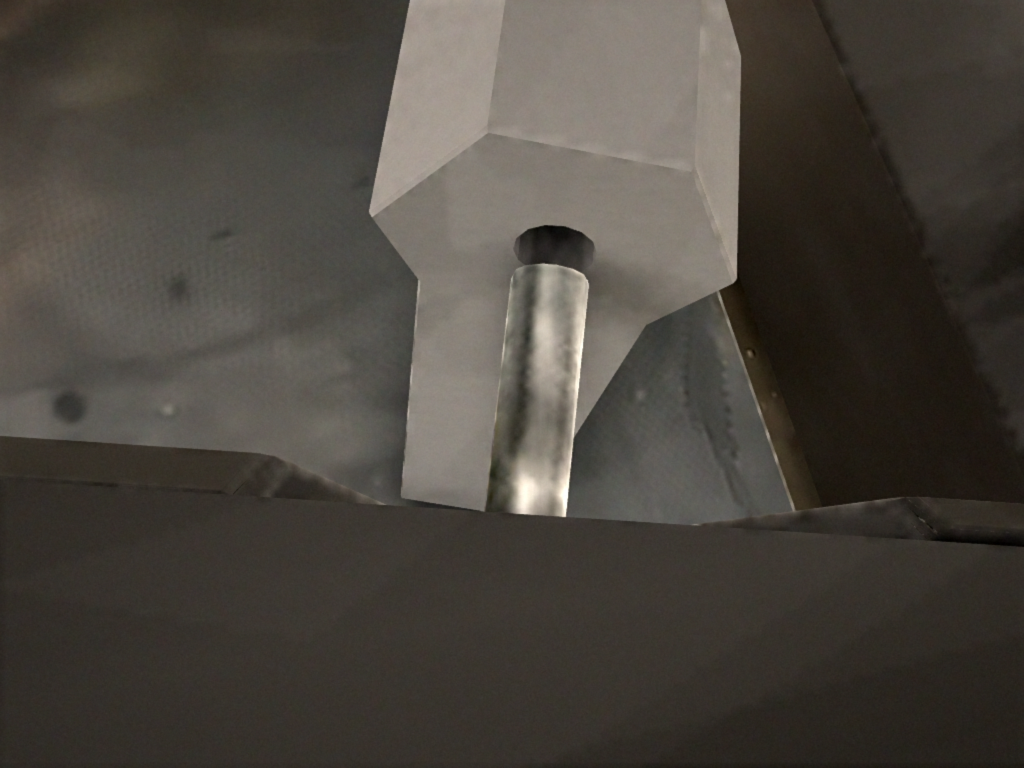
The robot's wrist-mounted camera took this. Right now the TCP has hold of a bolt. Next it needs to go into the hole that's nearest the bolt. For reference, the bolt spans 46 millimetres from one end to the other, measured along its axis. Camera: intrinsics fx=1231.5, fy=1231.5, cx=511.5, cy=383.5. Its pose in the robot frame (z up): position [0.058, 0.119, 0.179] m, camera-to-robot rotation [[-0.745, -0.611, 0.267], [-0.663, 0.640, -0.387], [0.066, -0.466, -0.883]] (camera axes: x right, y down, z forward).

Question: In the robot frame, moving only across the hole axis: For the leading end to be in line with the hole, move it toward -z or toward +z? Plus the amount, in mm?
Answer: 1 mm +z
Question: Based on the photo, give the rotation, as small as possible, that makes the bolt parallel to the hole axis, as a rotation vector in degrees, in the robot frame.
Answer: [11, 8, 0]
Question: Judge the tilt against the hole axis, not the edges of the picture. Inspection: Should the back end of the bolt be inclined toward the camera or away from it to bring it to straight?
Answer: The back end should be inclined 14° toward the camera.
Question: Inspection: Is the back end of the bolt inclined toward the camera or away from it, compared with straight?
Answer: The back end is inclined 14° away from the camera.
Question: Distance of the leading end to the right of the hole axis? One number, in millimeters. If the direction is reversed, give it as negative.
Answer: 0
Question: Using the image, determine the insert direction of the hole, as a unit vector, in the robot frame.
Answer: [0.58, -0.81, 0.00]
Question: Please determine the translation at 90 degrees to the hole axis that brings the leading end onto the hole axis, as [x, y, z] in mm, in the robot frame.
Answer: [-0.1, -0.1, 0.8]
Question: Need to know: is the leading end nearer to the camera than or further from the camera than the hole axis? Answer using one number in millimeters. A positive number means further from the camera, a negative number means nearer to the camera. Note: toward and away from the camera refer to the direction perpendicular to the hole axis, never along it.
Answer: 1
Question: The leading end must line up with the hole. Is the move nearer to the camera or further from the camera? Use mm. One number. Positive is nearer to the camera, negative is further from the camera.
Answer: 1
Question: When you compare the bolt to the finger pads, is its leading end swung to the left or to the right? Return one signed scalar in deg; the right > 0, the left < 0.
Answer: 3
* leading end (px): (550, 275)
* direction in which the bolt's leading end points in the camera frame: [0.11, -0.96, 0.25]
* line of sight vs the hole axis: 56°
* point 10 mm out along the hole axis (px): (546, 334)
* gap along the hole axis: 2 mm
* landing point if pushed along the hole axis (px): (552, 255)
